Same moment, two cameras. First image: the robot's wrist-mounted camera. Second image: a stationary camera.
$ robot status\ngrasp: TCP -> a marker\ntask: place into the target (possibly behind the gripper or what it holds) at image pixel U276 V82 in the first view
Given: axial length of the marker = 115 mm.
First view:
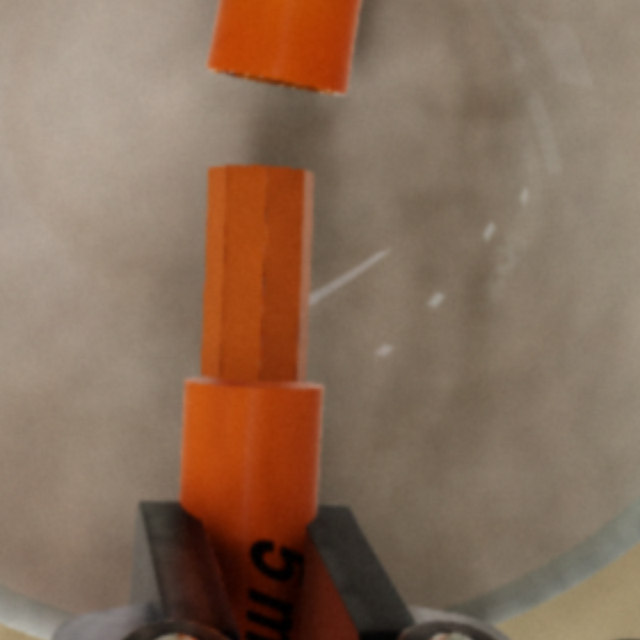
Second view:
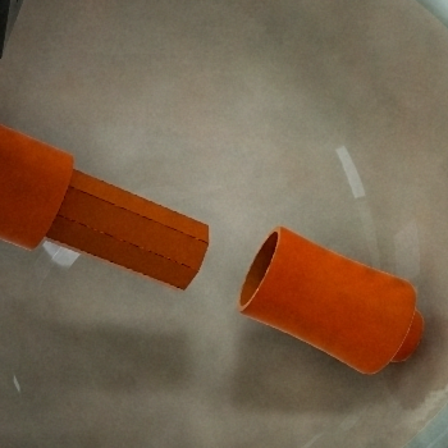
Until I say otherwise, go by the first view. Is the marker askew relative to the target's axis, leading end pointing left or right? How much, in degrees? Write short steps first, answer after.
Leading end at [261, 170]
50 mm back along its center line: [244, 559]
If it were straight, that would be at [190, 540]
The difference has a component of 55.8 px right
At about 7.54 px/mm, that's 55.8 / 7.54 = 7.4 mm
Its rear end leans asin(7.4 / 50) = 9° that way, so its leading end points left
Answer: 9° left

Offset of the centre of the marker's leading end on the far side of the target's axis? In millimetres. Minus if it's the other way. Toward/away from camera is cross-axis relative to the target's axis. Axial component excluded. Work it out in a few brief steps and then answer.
The first view: leading end at [261, 170], target at [276, 82]
The second view: leading end at [191, 257], target at [258, 268]
Let g be the gap along the axis, d the offset away from the first view's camera, and s the offset to the right in the first view
s ≈ 0.0 mm
In the first view it looks 11.4 mm out along the axis: 1.0 g + 0.04 d = 11.4
In the second view it looks 3.3 mm across the axis (down is positive): 0.63 d + 0.78 s = 3.3
Solving: g = 11.2 mm, d = 5.2 mm
Answer: 5.2

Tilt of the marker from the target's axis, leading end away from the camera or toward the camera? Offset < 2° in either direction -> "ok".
away
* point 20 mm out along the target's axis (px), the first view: [248, 240]
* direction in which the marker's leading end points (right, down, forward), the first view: [0.03, -0.99, -0.14]
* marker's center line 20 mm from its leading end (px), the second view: [89, 216]
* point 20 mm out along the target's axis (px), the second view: [157, 221]
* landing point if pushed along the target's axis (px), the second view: [247, 283]
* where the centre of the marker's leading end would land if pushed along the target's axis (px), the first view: [276, 83]

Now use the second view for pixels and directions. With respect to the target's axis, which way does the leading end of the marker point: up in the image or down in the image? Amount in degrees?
3° up

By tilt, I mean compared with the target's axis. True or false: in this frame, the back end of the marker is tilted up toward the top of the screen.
False
